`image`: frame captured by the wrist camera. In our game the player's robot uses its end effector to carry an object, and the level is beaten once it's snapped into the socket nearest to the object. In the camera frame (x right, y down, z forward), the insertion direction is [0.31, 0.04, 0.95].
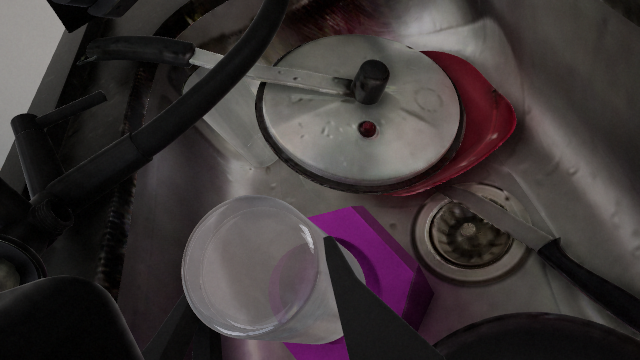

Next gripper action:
Swing the object's back end 10° left and 15° down in the image, pivoting on its leading end. Move the object 5 mm right and 2 mm down in the image. Then push it straight in.
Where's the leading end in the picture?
[315, 289]
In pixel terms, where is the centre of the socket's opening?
[327, 289]
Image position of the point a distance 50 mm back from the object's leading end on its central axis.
[300, 285]
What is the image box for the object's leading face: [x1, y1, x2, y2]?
[266, 239, 365, 344]
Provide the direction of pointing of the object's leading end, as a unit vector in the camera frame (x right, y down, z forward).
[0.14, 0.30, 0.94]
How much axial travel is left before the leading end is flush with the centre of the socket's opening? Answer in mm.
9 mm
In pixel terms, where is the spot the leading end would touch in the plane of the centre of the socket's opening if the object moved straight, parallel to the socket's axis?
[320, 286]
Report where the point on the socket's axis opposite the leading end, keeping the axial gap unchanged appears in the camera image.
[323, 293]
